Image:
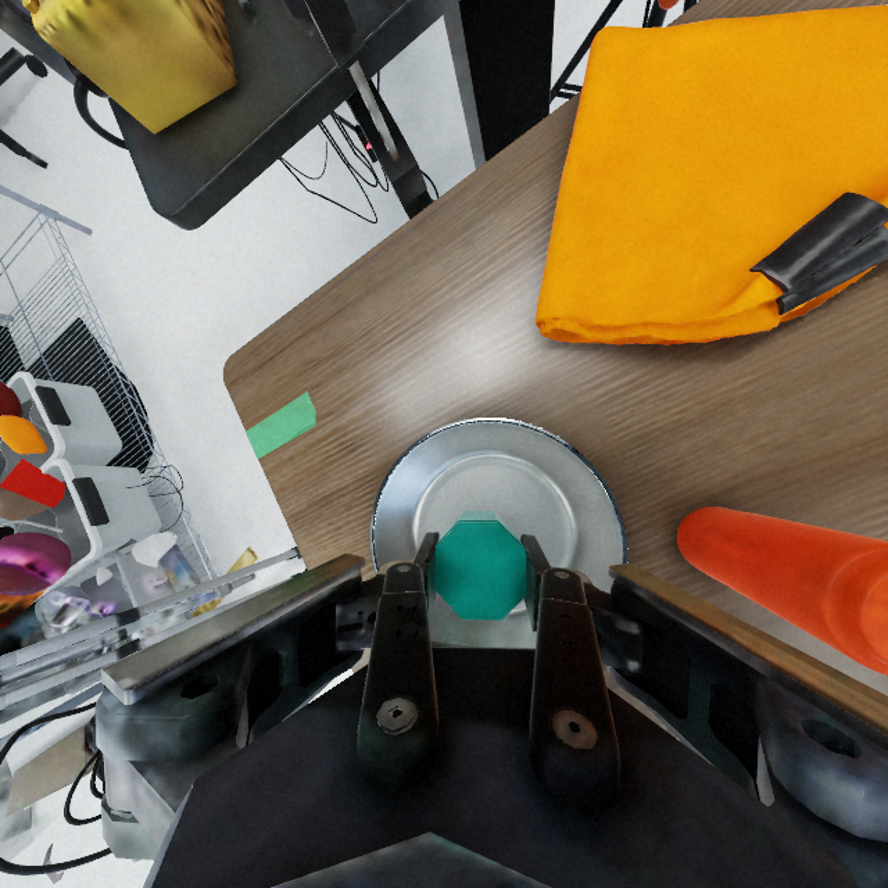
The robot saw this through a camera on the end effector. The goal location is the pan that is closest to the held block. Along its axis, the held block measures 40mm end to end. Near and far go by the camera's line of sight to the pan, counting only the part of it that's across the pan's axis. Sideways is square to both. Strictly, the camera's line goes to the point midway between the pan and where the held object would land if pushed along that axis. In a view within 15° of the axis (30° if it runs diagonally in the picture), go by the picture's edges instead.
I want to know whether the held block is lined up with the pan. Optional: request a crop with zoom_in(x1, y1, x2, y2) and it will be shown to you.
zoom_in(310, 280, 840, 810)
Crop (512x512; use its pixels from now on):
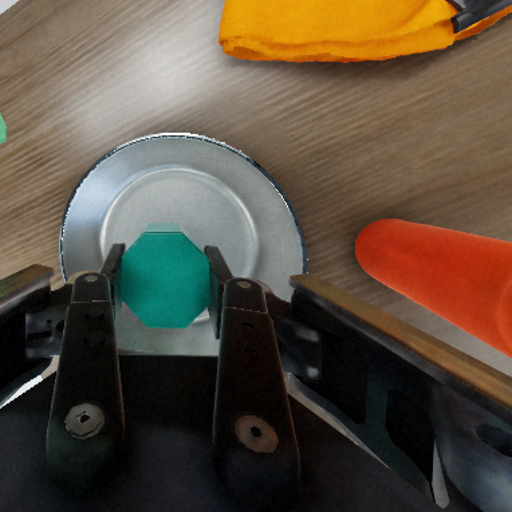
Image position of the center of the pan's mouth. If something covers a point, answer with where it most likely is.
(171, 255)
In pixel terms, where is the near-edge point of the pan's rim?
(217, 145)
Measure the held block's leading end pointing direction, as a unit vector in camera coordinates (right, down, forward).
[0.10, 0.10, 0.99]
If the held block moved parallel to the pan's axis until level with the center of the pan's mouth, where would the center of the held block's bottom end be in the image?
(166, 253)
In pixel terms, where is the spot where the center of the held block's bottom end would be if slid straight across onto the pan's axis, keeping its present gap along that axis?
(169, 260)
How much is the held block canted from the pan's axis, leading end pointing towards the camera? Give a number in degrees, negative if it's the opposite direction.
-9
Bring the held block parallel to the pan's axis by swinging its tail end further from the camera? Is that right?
yes
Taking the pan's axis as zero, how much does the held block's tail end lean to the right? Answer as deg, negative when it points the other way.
5
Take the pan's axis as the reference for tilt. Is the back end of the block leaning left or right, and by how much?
Right, 5°
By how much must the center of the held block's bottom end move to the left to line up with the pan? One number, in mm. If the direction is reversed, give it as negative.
-2.5
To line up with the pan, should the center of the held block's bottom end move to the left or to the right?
right
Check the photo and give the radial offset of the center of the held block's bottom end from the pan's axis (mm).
2.5 mm
